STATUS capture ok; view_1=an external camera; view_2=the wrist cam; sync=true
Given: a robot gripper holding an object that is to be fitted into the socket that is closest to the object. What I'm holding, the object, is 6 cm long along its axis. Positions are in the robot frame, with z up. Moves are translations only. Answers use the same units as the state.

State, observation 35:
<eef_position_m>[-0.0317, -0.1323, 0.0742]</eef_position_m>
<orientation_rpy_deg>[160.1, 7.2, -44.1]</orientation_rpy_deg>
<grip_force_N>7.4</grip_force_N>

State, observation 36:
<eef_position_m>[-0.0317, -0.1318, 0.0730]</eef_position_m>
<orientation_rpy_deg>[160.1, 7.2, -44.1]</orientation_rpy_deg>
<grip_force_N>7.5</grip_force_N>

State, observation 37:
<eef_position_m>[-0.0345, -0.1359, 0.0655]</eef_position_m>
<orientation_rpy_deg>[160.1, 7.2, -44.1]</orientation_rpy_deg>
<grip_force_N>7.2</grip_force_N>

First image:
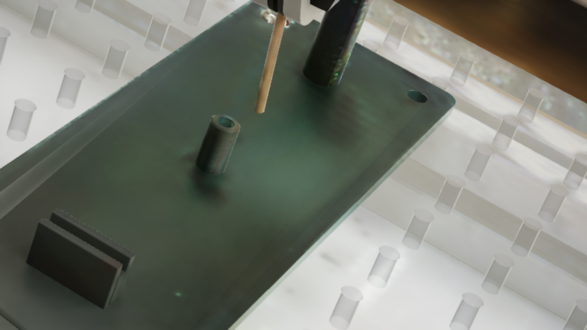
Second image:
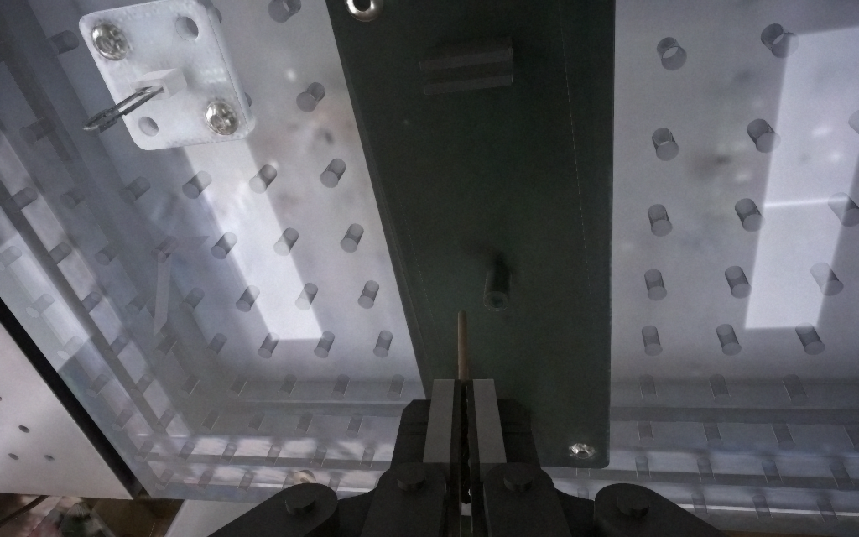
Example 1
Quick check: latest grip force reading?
7.2 N
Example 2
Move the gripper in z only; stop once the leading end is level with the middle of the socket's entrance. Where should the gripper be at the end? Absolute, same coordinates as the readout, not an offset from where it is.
[-0.0345, -0.1359, 0.0550]
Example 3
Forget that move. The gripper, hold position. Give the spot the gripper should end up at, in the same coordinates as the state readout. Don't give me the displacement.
[-0.0345, -0.1359, 0.0655]
